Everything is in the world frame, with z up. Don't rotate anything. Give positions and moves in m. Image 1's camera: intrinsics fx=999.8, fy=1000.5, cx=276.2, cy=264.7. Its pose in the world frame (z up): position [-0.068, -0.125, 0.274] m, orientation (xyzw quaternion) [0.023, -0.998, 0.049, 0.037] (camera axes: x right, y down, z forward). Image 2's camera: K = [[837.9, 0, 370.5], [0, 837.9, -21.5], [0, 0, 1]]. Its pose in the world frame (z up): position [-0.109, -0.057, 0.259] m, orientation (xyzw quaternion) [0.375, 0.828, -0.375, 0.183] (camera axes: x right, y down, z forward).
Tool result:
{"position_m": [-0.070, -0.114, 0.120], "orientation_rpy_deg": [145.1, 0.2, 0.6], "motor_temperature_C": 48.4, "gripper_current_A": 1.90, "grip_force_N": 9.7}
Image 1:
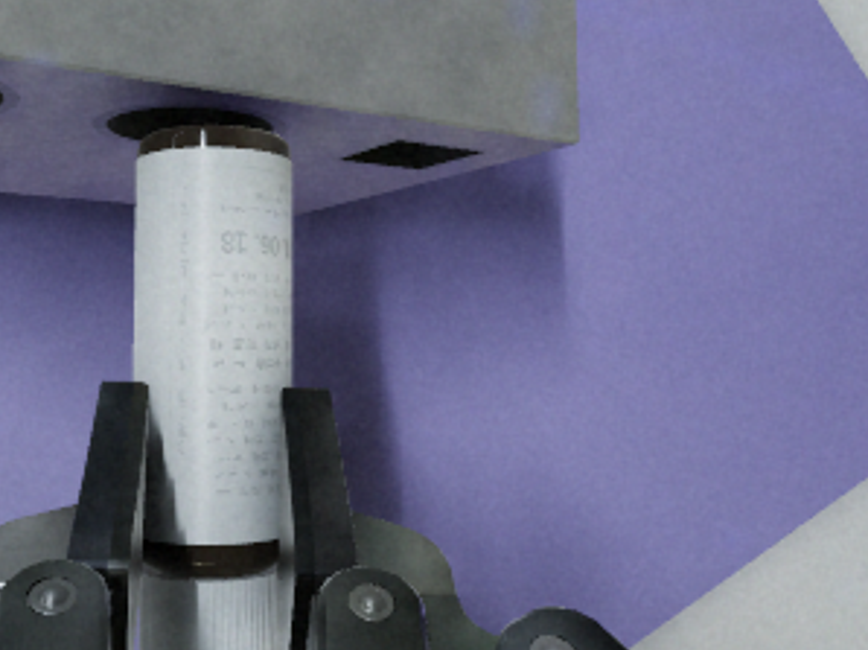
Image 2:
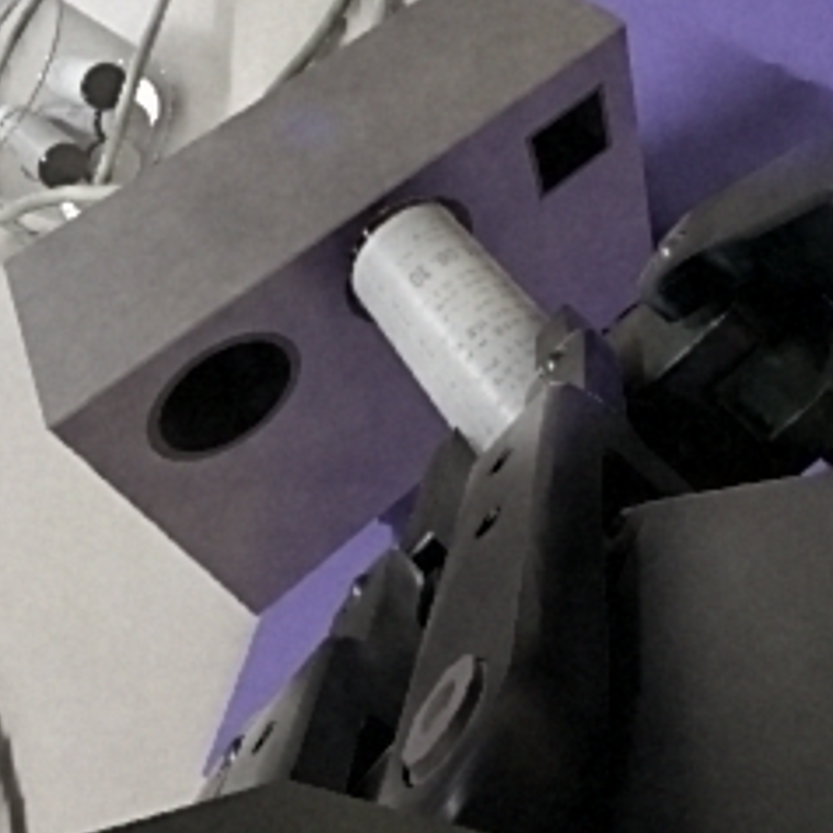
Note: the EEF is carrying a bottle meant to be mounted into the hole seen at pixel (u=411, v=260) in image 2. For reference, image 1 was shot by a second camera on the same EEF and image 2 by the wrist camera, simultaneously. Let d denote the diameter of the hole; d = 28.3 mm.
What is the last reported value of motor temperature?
48.4 C
